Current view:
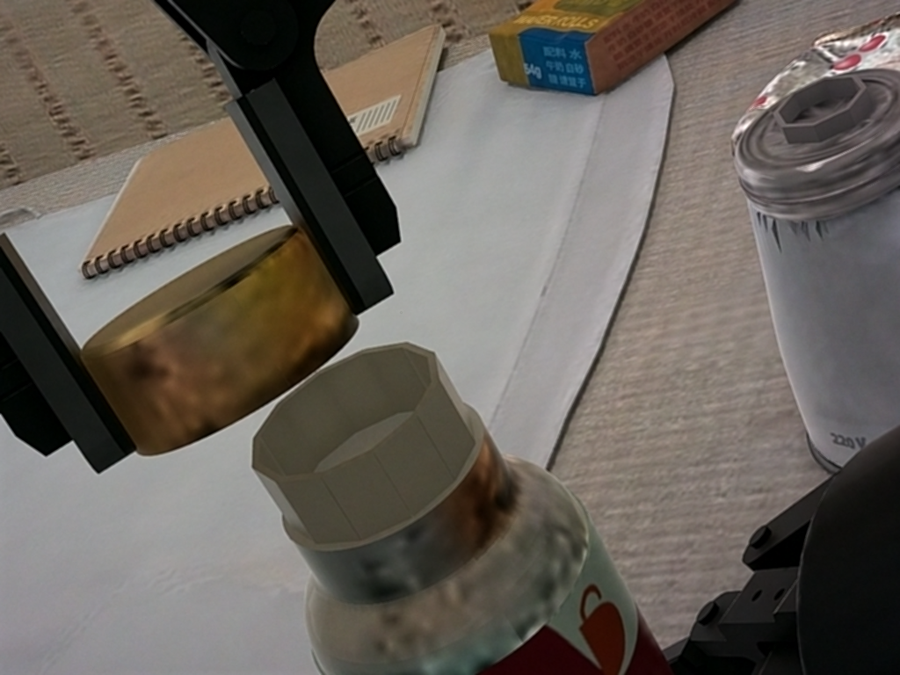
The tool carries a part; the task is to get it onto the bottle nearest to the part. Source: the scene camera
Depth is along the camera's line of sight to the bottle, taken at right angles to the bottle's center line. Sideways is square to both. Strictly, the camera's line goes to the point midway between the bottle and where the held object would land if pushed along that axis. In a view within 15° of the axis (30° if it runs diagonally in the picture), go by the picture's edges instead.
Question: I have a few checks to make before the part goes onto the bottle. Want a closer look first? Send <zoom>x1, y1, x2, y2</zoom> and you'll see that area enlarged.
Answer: <zoom>10, 175, 510, 675</zoom>
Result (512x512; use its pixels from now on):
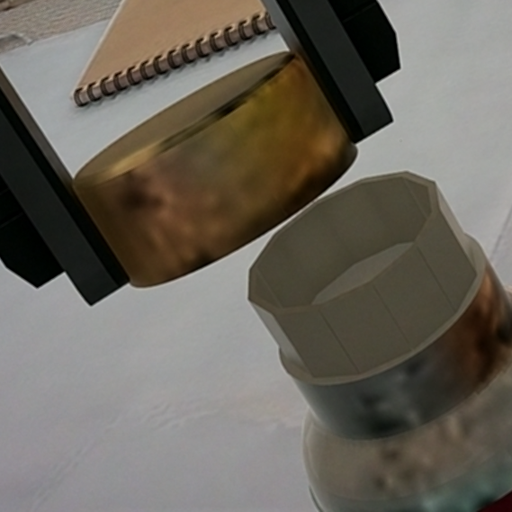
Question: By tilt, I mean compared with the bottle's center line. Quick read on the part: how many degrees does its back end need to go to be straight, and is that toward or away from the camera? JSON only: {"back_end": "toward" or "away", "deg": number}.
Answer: {"back_end": "toward", "deg": 13.9}
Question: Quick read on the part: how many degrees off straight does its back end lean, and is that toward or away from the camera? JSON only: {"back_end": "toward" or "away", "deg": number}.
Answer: {"back_end": "away", "deg": 13.9}
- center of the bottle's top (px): x=342, y=239
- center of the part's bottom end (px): x=245, y=216
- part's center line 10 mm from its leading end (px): x=211, y=161
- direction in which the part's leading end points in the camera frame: [0.48, 0.85, 0.22]
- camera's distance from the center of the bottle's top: 25.6 cm
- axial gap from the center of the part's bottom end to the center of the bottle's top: 12.4 mm
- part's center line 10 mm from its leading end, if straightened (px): x=212, y=165
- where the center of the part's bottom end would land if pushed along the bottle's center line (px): x=284, y=275
